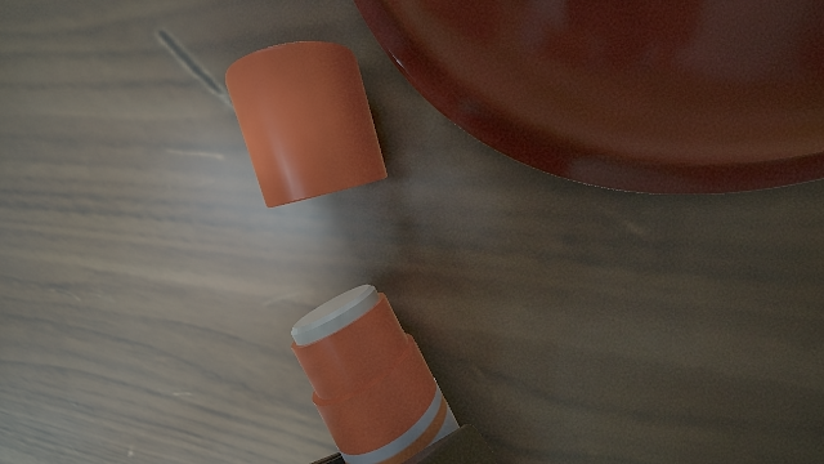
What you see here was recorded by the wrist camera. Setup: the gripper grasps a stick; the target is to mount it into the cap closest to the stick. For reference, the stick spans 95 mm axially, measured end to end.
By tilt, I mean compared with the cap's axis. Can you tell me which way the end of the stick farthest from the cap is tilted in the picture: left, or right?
Right
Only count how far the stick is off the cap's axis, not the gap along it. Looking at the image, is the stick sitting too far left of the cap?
Yes
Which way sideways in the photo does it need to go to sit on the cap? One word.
right
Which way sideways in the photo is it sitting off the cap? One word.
left
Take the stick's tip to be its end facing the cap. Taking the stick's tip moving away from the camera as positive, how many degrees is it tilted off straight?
10.1°
